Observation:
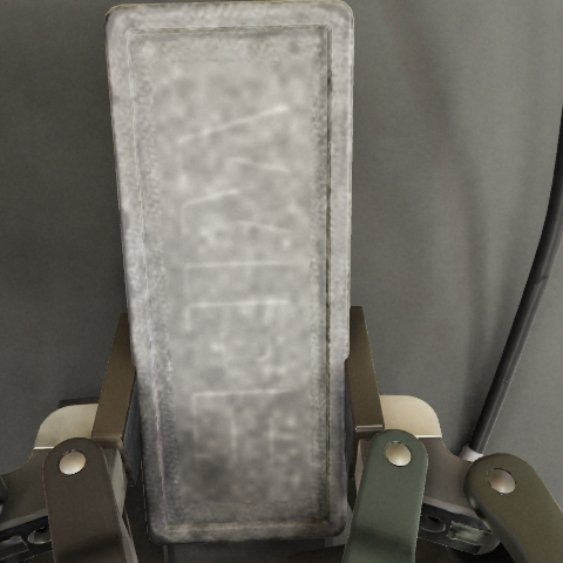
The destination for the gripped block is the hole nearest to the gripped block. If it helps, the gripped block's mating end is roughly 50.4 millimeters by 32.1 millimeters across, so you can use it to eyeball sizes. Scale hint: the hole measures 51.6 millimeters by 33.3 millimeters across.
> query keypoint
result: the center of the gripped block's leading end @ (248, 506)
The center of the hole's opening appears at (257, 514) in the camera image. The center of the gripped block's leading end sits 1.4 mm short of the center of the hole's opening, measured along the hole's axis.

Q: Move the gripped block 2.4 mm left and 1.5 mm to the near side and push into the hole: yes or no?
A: No. That move goes the wrong way. Tilt the gripped block's rear end 3 deg to the near side, pivoting on its leading end. Roll it 11 deg counterclockwise, as seen from its rear end. Shift the gripped block 2.4 mm right and 1.5 mm to the near side. Then slide it straight in.

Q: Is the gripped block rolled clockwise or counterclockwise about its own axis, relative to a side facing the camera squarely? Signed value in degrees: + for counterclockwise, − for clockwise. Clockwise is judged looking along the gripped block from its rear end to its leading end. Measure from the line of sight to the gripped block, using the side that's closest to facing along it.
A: -2

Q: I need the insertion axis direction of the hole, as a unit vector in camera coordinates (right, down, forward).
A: [0.01, 0.95, 0.32]

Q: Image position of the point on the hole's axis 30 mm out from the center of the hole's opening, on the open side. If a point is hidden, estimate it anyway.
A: (255, 418)

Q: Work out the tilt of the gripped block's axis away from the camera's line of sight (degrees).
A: 55 deg

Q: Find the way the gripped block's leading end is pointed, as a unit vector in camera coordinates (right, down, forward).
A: [0.03, 0.96, 0.26]

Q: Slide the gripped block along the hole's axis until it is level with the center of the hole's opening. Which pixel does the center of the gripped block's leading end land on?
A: (248, 510)

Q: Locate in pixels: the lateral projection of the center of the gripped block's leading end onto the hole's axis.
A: (257, 510)
